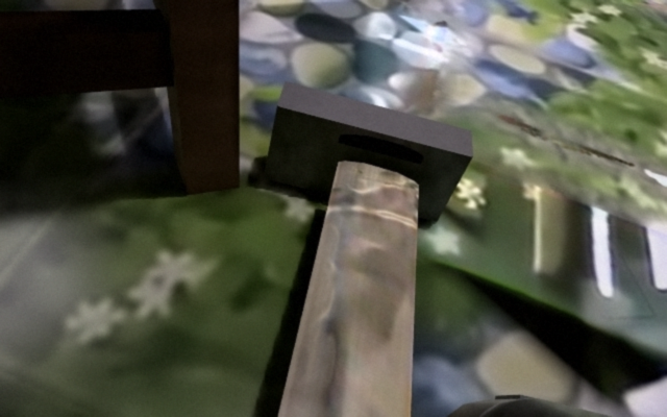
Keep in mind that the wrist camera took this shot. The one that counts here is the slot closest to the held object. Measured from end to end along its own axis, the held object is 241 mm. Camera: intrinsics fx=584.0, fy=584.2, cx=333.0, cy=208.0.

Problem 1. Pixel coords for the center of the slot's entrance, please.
[382, 146]
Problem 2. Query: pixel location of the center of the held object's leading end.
[378, 174]
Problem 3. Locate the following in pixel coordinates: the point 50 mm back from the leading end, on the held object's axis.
[371, 228]
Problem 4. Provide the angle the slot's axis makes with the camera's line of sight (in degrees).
40 degrees
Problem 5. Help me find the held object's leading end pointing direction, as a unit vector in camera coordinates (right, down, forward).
[0.13, -0.58, 0.81]
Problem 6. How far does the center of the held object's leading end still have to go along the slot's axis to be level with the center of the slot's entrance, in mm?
8.0 mm
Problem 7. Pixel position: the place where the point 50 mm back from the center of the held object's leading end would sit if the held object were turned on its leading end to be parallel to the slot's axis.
[371, 242]
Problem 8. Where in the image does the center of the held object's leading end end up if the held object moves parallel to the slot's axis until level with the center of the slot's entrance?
[379, 164]
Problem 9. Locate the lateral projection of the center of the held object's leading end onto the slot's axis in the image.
[381, 156]
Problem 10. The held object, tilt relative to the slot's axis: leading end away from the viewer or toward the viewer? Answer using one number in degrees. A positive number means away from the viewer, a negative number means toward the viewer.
11
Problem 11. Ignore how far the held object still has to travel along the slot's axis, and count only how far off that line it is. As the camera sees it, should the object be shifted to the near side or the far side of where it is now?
the near side
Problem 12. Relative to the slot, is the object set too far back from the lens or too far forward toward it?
Too far back from the lens, 12.9 mm.
